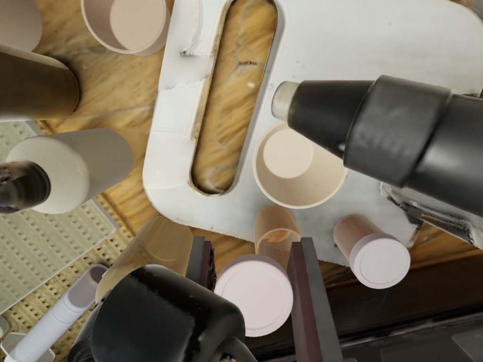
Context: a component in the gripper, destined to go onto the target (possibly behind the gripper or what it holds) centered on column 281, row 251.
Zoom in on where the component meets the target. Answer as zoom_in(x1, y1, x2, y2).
zoom_in(130, 140, 330, 340)
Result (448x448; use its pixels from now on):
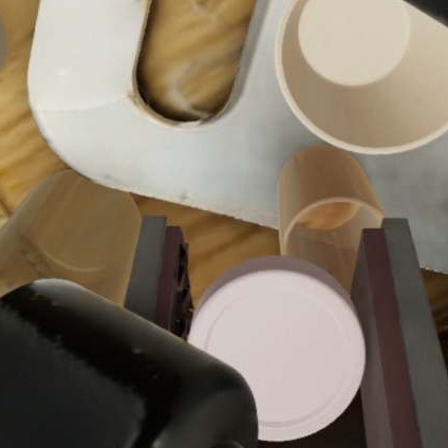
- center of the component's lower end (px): [274, 337]
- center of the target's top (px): [338, 250]
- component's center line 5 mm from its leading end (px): [275, 355]
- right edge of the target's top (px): [395, 240]
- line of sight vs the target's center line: 30 degrees
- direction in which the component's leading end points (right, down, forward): [0.02, -0.08, 1.00]
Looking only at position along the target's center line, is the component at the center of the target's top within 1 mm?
no
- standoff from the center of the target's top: 30 mm
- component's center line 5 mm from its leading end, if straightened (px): [276, 361]
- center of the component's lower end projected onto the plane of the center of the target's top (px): [267, 236]
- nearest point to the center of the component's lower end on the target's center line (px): [368, 354]
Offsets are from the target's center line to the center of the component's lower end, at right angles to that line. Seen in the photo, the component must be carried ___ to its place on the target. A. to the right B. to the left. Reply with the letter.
A
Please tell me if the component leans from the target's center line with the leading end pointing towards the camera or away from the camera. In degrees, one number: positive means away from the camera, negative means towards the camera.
10
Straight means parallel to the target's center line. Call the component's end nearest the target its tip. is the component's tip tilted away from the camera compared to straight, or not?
yes
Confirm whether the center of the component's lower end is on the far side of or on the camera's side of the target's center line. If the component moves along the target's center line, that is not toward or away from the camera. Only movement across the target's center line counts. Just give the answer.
camera's side
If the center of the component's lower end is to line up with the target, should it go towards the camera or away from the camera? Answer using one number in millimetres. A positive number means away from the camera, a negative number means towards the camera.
5
